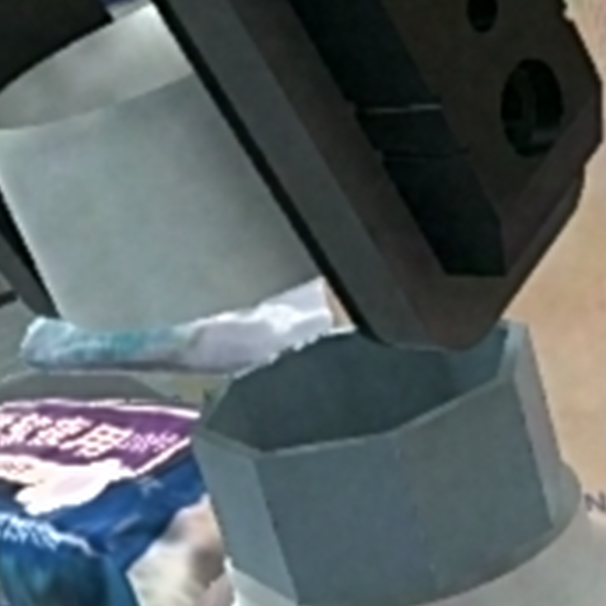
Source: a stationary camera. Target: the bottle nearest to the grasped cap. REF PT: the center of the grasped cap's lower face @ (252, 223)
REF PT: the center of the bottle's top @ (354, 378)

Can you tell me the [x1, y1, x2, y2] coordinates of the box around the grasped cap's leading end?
[57, 124, 465, 332]

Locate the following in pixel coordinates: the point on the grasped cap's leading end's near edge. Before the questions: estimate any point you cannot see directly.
(272, 297)

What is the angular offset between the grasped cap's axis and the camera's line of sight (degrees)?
72

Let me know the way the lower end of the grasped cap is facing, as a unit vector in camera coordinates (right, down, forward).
[0.41, 0.85, 0.34]

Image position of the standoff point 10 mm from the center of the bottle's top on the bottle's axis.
(323, 273)

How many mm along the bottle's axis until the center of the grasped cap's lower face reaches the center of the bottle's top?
16.4 mm

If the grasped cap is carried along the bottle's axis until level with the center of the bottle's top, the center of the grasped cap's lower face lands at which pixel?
(306, 397)

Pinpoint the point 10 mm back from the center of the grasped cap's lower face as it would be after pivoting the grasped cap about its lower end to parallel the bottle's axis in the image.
(218, 110)

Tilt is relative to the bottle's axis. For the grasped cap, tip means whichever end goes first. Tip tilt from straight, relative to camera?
5° away from the camera.

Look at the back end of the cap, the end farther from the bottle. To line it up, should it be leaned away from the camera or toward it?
Away

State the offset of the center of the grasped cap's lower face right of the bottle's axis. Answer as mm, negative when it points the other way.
-4.4

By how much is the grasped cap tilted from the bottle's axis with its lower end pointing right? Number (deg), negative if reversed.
4

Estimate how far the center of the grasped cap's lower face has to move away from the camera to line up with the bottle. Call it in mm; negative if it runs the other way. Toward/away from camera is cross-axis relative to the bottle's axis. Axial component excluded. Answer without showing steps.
1.2
